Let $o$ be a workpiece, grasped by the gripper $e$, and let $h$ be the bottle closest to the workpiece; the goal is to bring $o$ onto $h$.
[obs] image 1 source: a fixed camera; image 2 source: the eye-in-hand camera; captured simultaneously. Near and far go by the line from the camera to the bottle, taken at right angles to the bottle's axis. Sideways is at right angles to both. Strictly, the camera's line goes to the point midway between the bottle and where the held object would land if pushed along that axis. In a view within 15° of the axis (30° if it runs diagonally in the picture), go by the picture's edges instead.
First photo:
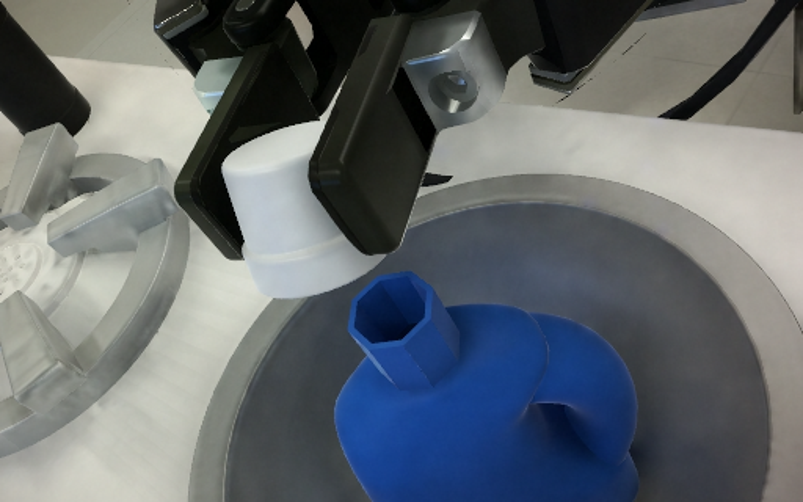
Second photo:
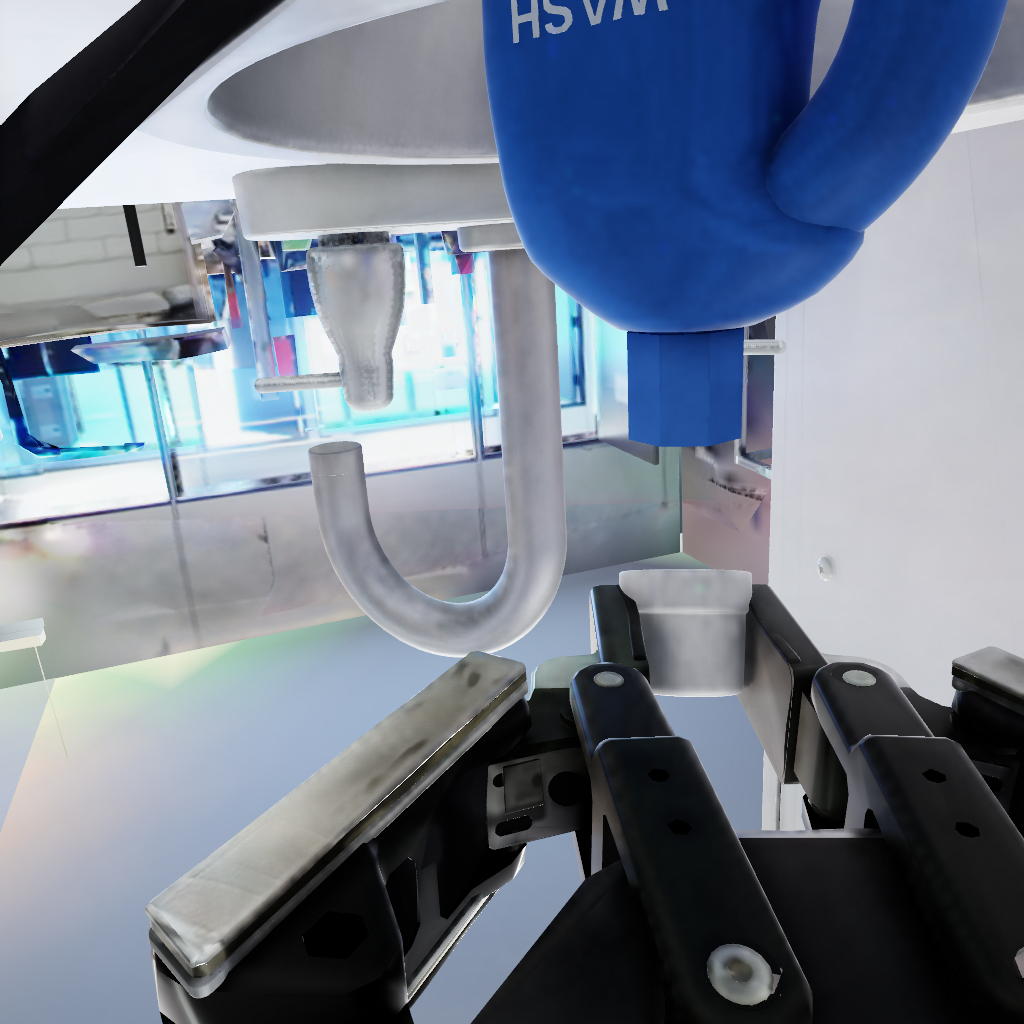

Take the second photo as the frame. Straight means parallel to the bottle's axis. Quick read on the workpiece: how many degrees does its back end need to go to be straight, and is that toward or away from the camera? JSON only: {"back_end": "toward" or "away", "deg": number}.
{"back_end": "away", "deg": 25}
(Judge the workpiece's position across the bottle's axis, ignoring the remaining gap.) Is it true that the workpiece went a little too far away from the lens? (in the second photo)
Yes
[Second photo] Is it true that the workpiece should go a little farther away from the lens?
No
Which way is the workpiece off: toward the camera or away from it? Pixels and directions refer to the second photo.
Away from the camera, 9 mm.
